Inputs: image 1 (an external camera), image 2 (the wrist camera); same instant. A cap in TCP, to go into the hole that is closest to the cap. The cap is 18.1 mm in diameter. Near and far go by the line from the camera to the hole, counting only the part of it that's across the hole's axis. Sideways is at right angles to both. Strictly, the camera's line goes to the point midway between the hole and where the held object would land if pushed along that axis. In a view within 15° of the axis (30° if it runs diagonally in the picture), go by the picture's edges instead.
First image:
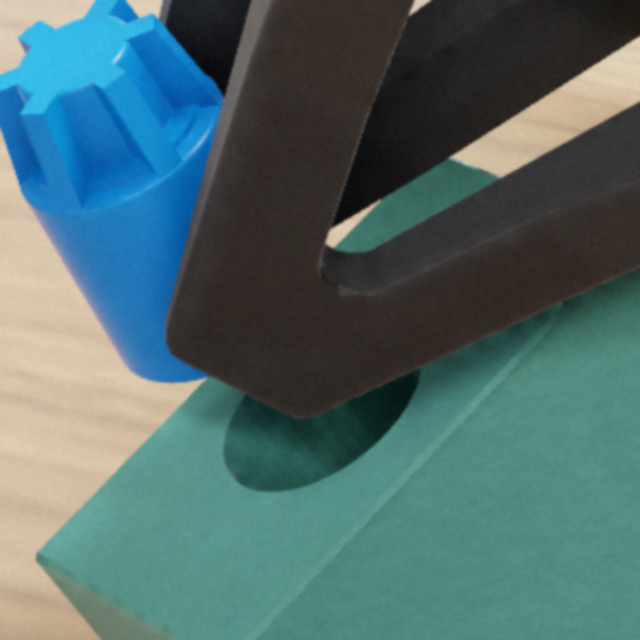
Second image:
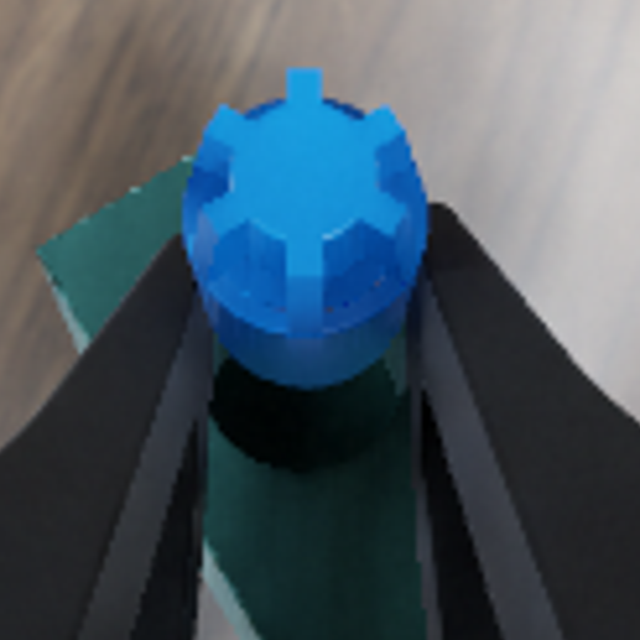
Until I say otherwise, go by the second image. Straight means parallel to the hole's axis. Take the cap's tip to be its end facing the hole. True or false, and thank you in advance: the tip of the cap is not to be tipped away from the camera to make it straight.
True
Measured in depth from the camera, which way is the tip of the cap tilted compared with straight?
Away from the camera
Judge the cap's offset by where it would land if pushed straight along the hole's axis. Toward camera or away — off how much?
2.5 mm away from the camera.
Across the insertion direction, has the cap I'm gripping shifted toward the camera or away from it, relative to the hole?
It has shifted away from the camera.
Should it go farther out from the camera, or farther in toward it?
Farther in toward the camera, 2.5 mm.
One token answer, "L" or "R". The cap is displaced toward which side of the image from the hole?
R
